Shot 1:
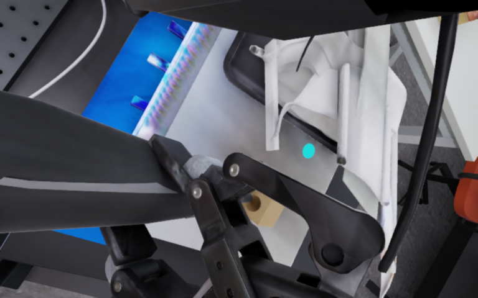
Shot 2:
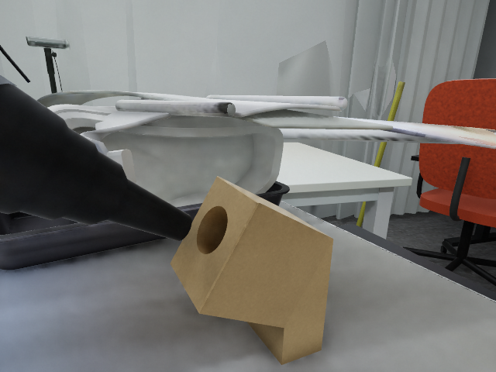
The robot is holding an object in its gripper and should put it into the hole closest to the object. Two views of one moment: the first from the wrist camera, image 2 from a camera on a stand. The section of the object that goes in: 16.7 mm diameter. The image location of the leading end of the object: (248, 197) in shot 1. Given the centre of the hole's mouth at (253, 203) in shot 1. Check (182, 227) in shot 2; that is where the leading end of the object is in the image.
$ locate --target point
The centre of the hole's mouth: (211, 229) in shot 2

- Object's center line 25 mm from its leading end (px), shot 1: (237, 196)
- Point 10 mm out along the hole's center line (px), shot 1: (249, 202)
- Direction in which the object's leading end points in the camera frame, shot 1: [0.47, 0.25, 0.85]
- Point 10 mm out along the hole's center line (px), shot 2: (188, 220)
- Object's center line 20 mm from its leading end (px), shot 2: (132, 206)
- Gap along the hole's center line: 0.9 cm
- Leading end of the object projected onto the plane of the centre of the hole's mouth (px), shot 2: (203, 234)
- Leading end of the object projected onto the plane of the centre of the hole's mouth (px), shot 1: (252, 199)
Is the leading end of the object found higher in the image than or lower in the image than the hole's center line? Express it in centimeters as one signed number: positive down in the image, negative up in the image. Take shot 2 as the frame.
0.3
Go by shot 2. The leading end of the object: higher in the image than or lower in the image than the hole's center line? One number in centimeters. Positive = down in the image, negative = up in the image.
0.3
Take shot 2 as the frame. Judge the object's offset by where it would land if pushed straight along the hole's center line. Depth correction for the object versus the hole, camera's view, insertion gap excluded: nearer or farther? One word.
nearer
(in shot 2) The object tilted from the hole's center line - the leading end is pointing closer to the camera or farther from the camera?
Farther
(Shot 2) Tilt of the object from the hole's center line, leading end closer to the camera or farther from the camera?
Farther
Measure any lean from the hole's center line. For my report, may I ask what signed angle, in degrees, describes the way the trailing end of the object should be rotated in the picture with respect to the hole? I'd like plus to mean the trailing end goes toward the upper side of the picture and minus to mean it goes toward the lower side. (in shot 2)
-3°
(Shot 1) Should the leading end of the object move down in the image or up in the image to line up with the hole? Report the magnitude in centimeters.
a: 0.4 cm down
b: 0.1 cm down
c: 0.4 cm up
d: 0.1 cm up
a
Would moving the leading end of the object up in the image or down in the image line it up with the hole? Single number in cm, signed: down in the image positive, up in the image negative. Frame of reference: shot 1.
0.4
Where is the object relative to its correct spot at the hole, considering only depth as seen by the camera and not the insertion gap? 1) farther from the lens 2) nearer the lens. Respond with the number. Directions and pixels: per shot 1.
1
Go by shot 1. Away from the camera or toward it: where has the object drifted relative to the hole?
Away from it
